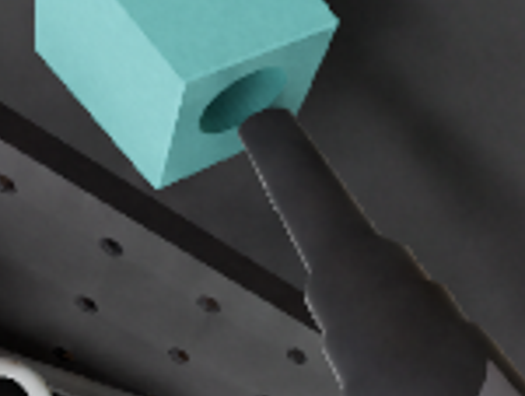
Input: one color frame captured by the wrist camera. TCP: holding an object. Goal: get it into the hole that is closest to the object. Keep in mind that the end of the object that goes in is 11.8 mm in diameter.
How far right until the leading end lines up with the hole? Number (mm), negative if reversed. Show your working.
Leading end at (266, 125), hole at (243, 101)
Gap along the axis ≈ 4.8 mm
Pushed straight in, it lands at (246, 100)
Its miss has a component of 2.5 px right
Scale that way ≈ 5.88 px/mm
Offset = 2.5 / 5.88 = 0.4 mm
Final answer: -0.4

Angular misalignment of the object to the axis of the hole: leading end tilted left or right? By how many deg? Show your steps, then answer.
Leading end at (266, 125)
30 mm back along its center line: (358, 277)
If it were straight, that would be at (382, 270)
The difference has a component of 22.3 px left
At about 5.63 px/mm, that's 22.3 / 5.63 = 4.0 mm
Its rear end leans asin(4.0 / 30) = 8° that way, so its leading end points right
Final answer: Right, 8°

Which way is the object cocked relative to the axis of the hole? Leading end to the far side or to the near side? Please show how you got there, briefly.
If it were straight, the object would be seen about 73° from end-on
It's seen about 62° from end-on
Its rear end leans 73 - 62 = 11° to the near side, so its leading end points to the far side
Final answer: Far side

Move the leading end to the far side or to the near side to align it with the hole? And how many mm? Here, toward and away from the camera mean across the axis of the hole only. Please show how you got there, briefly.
Leading end at (266, 125), hole at (243, 101)
Gap along the axis ≈ 4.8 mm
Pushed straight in, it lands at (246, 100)
Its miss has a component of 1.3 px to the far side
Scale that way ≈ 2.28 px/mm
Offset = 1.3 / 2.28 = 0.6 mm
Final answer: Near side, 0.6 mm

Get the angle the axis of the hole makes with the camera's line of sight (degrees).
71°

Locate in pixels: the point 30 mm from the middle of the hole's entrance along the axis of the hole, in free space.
(362, 249)

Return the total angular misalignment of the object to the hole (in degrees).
13°
